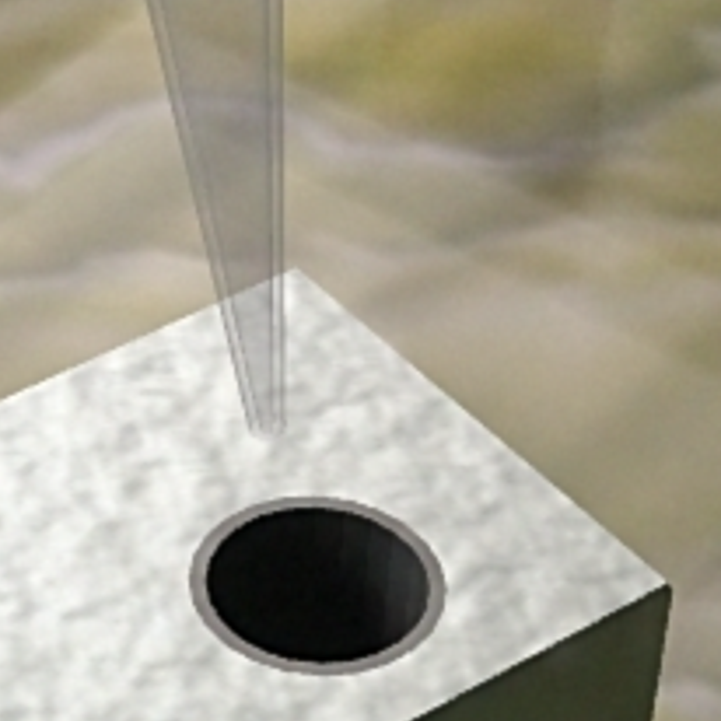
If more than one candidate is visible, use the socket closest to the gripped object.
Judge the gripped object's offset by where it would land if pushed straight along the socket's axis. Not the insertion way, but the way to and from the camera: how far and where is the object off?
1.9 mm too far from the camera

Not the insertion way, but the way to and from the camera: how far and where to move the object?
1.9 mm closer to the camera

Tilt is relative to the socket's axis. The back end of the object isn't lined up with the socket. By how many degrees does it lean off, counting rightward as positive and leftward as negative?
-8°

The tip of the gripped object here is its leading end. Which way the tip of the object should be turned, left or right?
It should be turned to the left.

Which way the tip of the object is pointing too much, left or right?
It points too much to the right.

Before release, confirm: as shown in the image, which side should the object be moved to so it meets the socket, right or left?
Right

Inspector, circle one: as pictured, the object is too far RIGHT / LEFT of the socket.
Left

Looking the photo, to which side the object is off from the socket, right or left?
Left

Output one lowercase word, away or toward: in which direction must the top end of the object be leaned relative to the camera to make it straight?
toward
